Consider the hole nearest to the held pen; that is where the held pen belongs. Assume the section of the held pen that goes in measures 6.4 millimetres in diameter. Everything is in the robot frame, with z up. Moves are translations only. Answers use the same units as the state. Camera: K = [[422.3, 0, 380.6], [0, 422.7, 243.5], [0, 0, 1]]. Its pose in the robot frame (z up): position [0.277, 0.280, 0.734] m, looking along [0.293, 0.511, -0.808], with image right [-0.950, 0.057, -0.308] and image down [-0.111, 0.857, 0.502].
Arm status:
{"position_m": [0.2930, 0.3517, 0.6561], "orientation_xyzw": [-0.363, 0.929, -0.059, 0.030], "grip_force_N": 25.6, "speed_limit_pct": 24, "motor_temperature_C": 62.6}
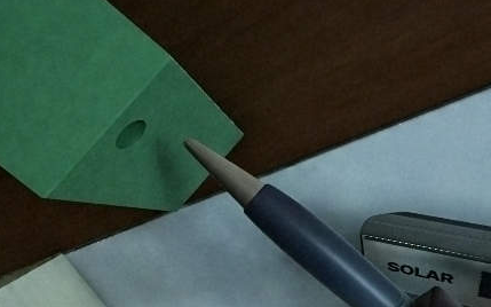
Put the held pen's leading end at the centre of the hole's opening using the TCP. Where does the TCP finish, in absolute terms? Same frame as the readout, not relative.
[0.3035, 0.3505, 0.6584]
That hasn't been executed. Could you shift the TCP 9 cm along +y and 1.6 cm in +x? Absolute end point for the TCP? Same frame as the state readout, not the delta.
[0.3090, 0.4417, 0.6561]
